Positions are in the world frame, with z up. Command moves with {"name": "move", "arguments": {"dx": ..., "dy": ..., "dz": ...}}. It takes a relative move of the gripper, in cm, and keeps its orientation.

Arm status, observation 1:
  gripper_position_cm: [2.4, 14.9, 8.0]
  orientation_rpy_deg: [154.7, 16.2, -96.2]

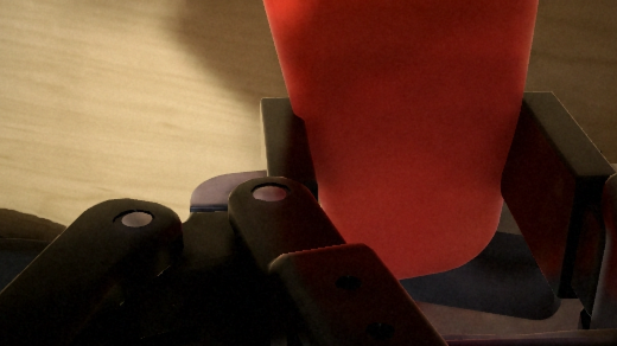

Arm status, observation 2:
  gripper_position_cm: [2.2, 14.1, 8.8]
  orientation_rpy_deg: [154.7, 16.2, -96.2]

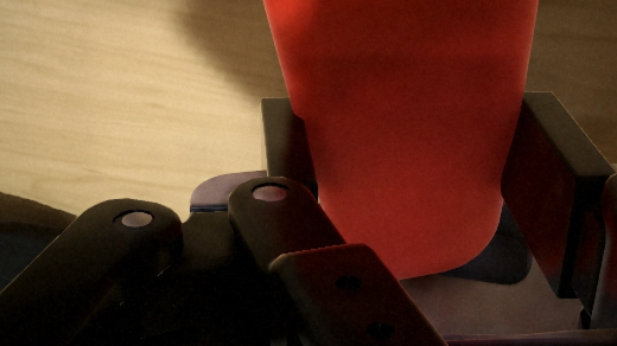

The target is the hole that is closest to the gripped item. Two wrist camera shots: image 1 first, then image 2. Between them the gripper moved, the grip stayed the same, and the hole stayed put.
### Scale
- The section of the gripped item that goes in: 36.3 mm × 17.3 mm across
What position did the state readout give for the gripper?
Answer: [2.2, 14.1, 8.8]
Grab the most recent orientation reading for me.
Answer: [154.7, 16.2, -96.2]
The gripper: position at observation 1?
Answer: [2.4, 14.9, 8.0]
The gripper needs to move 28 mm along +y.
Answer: {"name": "move", "arguments": {"dx": 0.0, "dy": 2.8, "dz": 0.0}}
